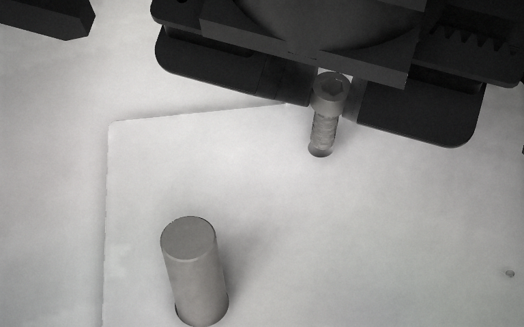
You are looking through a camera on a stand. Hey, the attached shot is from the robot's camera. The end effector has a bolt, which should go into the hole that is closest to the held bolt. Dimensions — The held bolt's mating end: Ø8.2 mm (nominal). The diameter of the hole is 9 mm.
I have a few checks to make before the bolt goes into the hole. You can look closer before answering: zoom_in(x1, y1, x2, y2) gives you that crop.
zoom_in(250, 80, 380, 210)
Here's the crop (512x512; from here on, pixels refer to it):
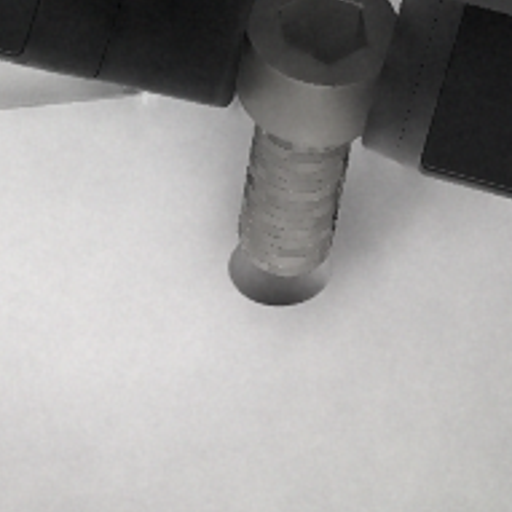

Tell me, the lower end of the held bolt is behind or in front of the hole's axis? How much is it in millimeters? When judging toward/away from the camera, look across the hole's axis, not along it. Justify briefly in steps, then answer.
Leading end at (284, 238), hole at (280, 265)
Gap along the axis ≈ 8.1 mm
Pushed straight in, it lands at (286, 298)
Its miss has a component of 33.6 px toward the viewer
Scale that way ≈ 8.74 px/mm
Offset = 33.6 / 8.74 = 3.8 mm
Answer: 3.8 mm in front

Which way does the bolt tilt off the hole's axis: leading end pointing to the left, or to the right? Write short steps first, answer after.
Leading end at (284, 238)
20 mm back along its center line: (311, 90)
If it were straight, that would be at (277, 80)
The difference has a component of 33.6 px to the right
At about 12.18 px/mm, that's 33.6 / 12.18 = 2.8 mm
Its top leans asin(2.8 / 20) = 8° that way, so its leading end points to the left
Answer: left

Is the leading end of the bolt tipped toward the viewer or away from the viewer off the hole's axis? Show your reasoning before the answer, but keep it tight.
If it were straight, the bolt would be seen about 40° from end-on
It's seen about 38° from end-on
Its top leans 40 - 38 = 2° toward the viewer, so its leading end points away from the viewer
Answer: away
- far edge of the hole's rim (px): (279, 226)
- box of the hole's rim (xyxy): [229, 226, 331, 304]
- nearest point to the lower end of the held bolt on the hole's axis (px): (278, 204)
